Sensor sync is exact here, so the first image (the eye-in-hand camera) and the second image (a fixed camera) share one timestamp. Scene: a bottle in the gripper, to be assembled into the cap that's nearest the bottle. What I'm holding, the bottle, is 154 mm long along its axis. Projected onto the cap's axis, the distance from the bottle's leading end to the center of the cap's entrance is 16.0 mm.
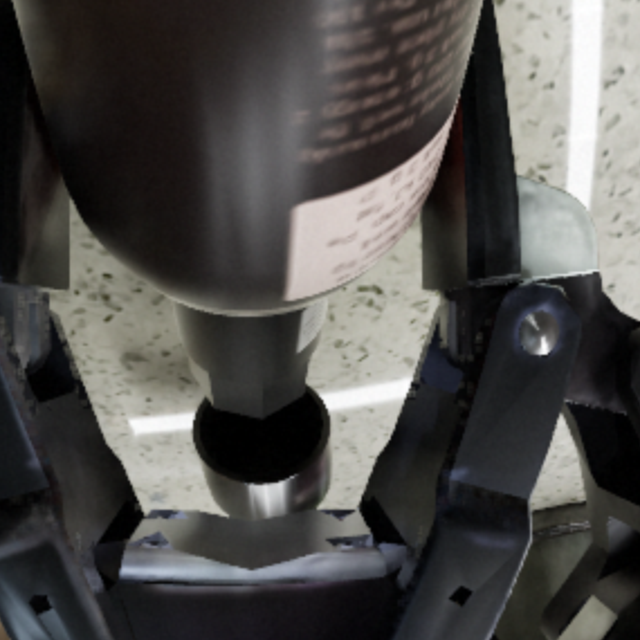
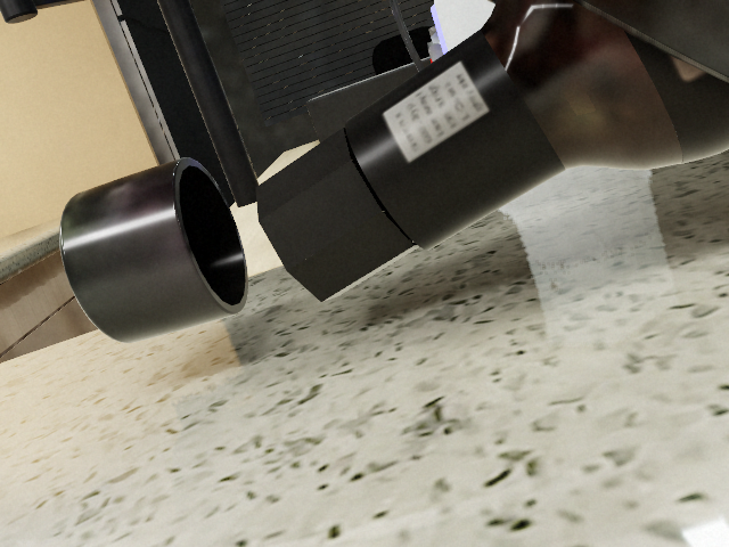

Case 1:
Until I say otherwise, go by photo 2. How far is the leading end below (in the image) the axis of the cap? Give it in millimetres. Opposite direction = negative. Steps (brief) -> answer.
Leading end at (298, 243), cap at (213, 235)
Gap along the axis ≈ 16.0 mm
Pushed straight in, it lands at (225, 265)
Its miss has a component of 31.5 px toward the bottom of the picture
Scale that way ≈ 4.9 px/mm
Offset = 31.5 / 4.9 = 6.4 mm
=> 6.4
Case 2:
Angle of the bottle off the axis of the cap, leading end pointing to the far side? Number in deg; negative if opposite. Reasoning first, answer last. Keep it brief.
If it were straight, the bottle would be seen about 77° from end-on
It's seen about 71° from end-on
Its rear end leans 77 - 71 = 6° to the near side, so its leading end points to the far side
=> 6
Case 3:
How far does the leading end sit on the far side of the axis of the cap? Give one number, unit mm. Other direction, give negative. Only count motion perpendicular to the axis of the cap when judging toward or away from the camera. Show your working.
Photo 2: leading end at (298, 243), cap at (213, 235)
Photo 1: leading end at (252, 362), cap at (260, 424)
Let g be the gap along the axis, d the offset away from photo 2's camera, and s the offset downward in photo 2
s ≈ 6.4 mm
In photo 2 it looks 15.6 mm out along the axis: 0.95 g + 0.32 d - 0.01 s = 15.6
In photo 1 it looks 0.1 mm across the axis (right is positive): -0.97 d + 0.25 s = 0.1
Solving: g = 16.0 mm, d = 1.5 mm
=> 1.5
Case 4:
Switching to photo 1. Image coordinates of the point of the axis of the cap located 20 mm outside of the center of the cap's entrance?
(253, 373)
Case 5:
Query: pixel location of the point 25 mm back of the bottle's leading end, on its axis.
(250, 310)
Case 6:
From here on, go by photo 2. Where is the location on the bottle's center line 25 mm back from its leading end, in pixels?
(400, 177)
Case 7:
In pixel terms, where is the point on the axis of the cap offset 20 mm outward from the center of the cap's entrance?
(305, 207)
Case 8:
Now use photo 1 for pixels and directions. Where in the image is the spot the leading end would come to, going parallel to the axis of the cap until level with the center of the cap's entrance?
(258, 403)
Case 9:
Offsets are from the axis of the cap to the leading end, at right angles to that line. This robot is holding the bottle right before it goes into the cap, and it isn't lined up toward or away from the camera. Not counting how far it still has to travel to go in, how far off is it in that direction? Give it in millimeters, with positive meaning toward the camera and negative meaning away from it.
-6.6 mm
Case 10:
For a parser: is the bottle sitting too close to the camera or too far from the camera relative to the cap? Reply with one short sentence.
It is too far from the camera.
